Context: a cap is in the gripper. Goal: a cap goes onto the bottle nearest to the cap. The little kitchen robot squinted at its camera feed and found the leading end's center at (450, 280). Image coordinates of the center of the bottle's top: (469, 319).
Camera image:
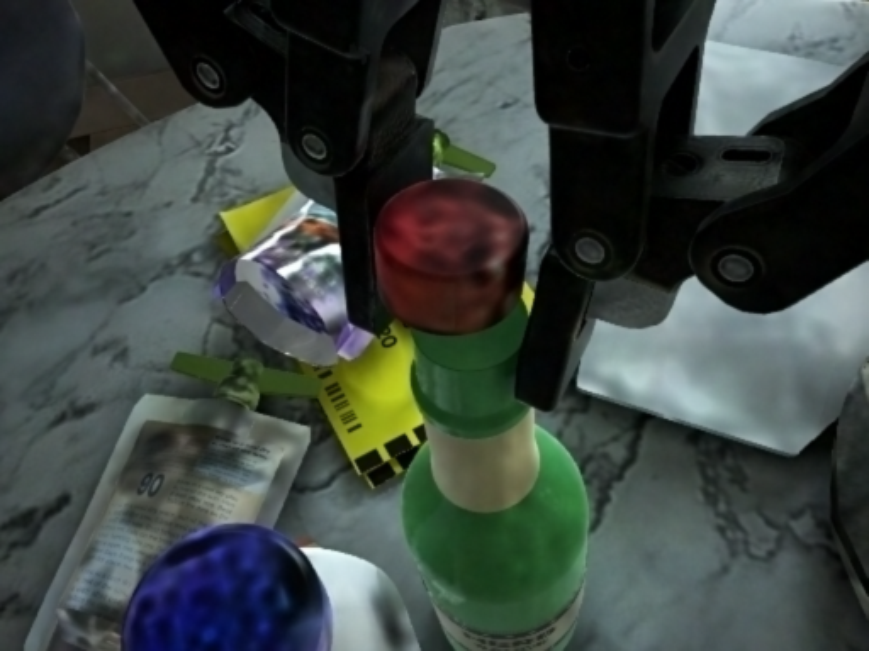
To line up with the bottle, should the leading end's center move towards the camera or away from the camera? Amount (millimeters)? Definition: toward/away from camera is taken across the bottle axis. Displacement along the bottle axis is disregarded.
0.5 mm towards
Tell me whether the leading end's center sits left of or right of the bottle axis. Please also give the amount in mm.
2.8 mm left
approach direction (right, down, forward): [0.07, 0.55, 0.83]
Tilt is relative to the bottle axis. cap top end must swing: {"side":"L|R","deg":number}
{"side":"L","deg":3}
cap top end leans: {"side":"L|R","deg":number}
{"side":"R","deg":3}
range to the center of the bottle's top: 14.8 cm
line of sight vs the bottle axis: 34°
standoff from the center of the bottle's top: 11.4 mm
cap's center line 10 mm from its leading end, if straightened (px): (447, 243)
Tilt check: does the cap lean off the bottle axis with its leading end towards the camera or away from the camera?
towards
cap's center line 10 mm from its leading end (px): (450, 237)
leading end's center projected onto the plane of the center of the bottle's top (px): (453, 318)
